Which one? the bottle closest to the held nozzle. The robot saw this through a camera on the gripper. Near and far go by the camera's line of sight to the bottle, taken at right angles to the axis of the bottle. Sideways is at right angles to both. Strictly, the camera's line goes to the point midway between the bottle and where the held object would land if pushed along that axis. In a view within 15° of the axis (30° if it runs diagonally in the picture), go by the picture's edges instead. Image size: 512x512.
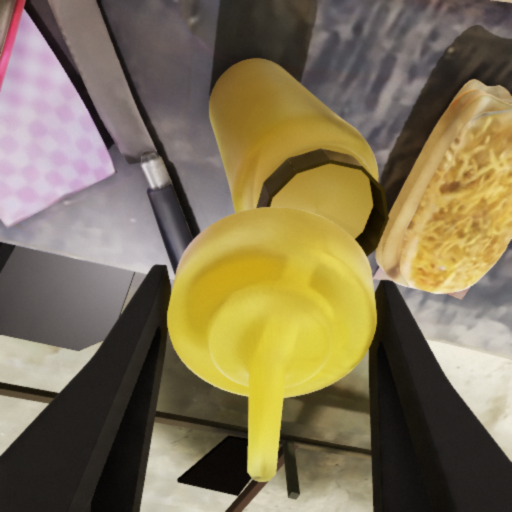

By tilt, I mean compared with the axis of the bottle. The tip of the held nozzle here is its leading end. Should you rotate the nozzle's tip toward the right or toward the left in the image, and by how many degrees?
Toward the left, 14°

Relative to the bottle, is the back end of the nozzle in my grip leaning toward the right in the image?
No

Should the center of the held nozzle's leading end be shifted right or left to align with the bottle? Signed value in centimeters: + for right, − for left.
2.47

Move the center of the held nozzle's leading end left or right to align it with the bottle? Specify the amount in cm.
right, 2.47 cm

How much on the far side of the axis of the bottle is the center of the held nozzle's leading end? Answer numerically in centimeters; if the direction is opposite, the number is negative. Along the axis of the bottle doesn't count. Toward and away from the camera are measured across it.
-1.91

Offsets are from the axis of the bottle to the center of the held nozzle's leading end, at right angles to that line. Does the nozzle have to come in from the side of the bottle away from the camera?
No

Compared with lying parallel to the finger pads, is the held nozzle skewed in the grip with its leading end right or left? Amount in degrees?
right, 1 degree

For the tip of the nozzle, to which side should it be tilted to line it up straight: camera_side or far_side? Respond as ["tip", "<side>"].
["tip", "far_side"]

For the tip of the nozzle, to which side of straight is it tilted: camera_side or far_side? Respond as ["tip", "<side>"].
["tip", "camera_side"]

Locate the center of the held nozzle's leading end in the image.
x=272, y=290

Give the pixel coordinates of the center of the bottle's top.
x=326, y=223

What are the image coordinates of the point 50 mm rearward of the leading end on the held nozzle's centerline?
x=263, y=458

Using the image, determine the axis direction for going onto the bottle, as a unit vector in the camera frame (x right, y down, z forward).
[-0.14, -0.49, 0.86]

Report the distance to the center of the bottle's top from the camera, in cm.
19.7 cm

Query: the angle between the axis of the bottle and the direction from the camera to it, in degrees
30 degrees

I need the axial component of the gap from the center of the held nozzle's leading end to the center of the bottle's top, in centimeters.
5.39 cm

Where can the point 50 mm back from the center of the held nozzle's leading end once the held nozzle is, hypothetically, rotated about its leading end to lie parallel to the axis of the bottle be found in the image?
x=316, y=431

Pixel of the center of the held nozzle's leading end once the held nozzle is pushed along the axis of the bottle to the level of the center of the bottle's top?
x=247, y=210
